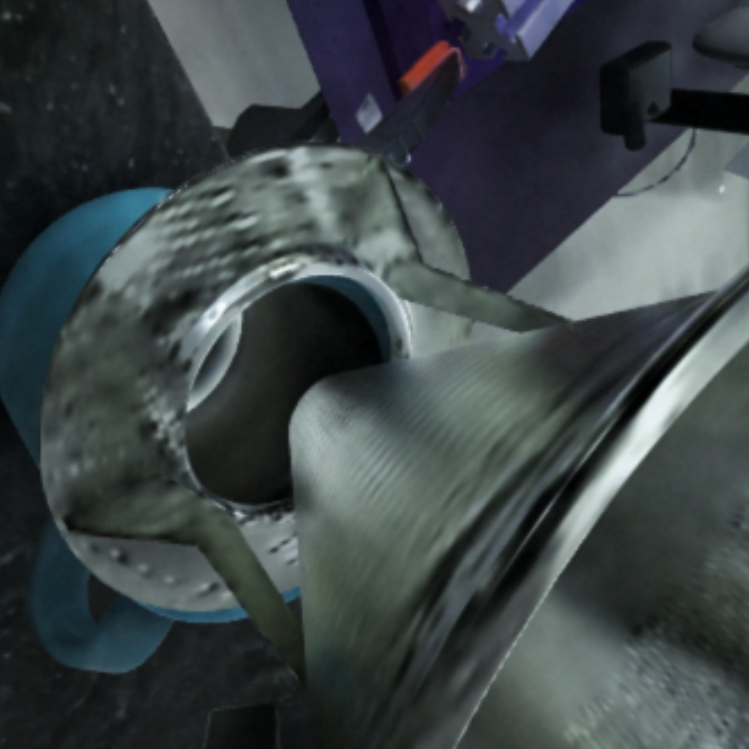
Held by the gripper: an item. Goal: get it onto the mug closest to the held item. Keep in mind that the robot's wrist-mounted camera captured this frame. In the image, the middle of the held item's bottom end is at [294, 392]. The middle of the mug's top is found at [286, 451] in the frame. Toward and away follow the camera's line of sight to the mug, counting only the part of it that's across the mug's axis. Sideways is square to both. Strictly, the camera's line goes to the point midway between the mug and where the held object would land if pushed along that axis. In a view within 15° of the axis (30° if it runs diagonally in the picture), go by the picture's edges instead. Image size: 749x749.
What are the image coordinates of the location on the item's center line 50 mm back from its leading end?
[486, 535]

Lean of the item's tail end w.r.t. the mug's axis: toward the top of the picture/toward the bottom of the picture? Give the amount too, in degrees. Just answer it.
Down, 1°

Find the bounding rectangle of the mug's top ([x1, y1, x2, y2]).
[90, 261, 430, 625]

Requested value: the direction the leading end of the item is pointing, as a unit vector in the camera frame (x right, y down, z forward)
[-0.57, -0.32, 0.76]

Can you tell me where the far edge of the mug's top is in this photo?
[383, 523]

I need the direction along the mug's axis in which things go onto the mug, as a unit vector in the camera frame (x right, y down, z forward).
[-0.56, -0.30, 0.77]

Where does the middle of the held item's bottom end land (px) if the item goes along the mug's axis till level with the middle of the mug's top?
[289, 388]

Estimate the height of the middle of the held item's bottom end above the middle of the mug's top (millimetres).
1.9 mm

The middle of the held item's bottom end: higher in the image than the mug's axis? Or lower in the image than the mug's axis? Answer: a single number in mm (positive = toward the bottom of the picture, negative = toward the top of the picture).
-10.4

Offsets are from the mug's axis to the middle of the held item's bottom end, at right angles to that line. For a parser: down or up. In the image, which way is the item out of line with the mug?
up

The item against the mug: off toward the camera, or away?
toward the camera

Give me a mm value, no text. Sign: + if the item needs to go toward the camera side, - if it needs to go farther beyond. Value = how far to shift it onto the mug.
-10.1

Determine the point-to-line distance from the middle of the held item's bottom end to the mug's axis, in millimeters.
14.5 mm
